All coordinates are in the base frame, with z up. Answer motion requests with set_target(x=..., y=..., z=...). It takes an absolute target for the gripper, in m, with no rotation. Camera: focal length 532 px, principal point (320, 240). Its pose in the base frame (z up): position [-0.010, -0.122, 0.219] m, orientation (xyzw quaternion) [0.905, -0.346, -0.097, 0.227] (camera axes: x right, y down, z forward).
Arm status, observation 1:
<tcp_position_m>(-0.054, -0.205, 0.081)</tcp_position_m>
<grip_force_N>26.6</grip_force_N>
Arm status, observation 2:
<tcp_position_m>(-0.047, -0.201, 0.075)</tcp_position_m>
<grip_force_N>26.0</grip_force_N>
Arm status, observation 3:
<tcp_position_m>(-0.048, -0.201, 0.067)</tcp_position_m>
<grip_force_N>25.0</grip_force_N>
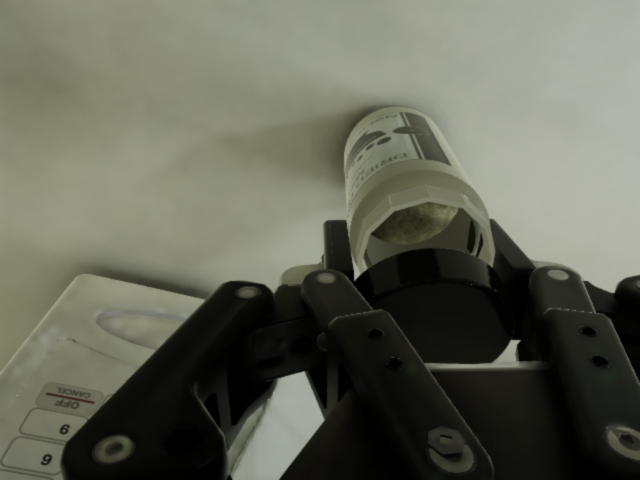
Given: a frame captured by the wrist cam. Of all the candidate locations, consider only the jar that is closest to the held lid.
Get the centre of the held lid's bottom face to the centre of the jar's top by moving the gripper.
set_target(x=-0.040, y=-0.193, z=0.061)
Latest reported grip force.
25.0 N
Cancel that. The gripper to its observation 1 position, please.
set_target(x=-0.054, y=-0.205, z=0.081)
